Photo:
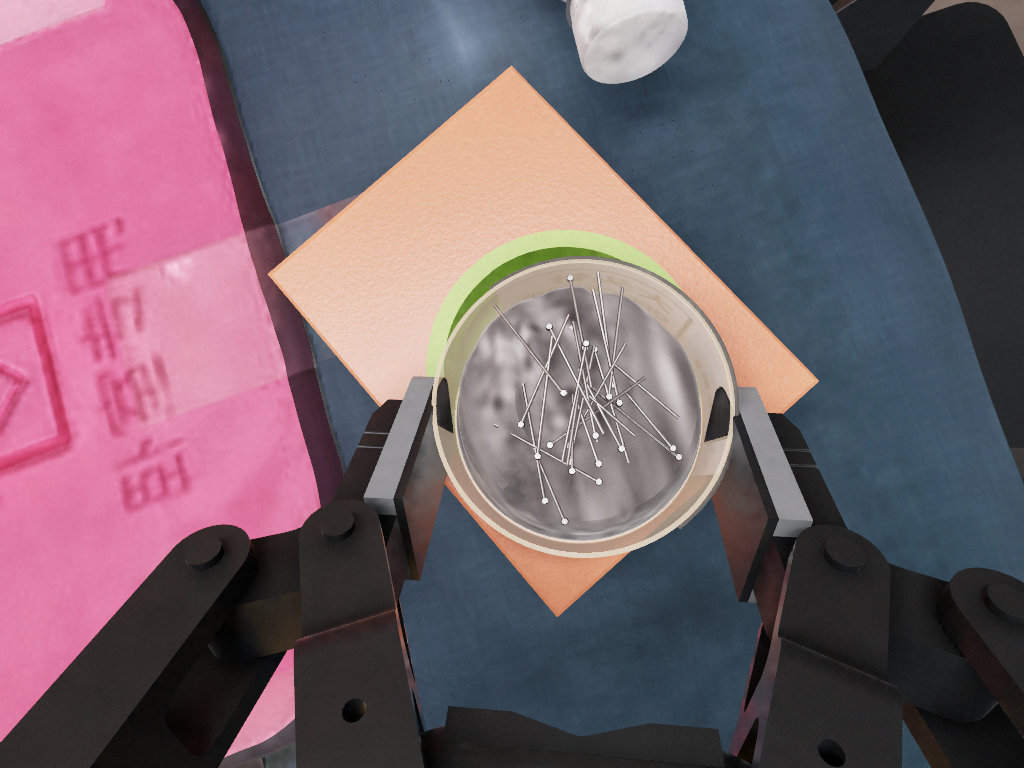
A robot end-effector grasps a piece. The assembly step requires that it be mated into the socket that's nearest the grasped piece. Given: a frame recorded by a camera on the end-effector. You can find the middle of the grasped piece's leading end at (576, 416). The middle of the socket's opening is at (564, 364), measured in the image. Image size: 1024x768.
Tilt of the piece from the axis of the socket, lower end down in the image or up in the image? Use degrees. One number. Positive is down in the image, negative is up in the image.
3

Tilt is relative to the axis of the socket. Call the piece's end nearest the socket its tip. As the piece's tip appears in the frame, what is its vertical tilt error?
Tip tilted down

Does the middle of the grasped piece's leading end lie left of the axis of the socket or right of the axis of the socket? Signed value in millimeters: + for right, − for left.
2.4

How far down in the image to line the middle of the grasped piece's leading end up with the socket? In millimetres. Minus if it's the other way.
-13.7

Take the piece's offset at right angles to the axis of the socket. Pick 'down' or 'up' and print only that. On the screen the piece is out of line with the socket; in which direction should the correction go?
up

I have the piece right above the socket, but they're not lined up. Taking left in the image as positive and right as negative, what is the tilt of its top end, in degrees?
2°

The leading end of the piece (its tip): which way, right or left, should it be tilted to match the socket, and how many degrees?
Left, 2°

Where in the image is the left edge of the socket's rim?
(443, 365)

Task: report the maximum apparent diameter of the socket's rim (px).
244

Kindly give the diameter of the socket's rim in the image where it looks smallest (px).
239

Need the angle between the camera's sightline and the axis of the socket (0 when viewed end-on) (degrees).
9

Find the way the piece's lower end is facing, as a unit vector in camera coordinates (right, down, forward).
[0.08, 0.17, 0.98]

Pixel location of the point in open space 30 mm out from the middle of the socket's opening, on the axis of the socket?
(569, 342)

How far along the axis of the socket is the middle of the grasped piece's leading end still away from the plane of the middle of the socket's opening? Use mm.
Can't tell exactly when looking along the axis: about 2 to 18 mm. A look from the side would settle it.

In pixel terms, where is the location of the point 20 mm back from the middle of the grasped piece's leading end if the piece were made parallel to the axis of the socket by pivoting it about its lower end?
(582, 410)

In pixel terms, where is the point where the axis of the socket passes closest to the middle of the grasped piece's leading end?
(565, 358)

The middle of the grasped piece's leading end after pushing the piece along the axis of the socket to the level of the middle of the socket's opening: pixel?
(574, 418)
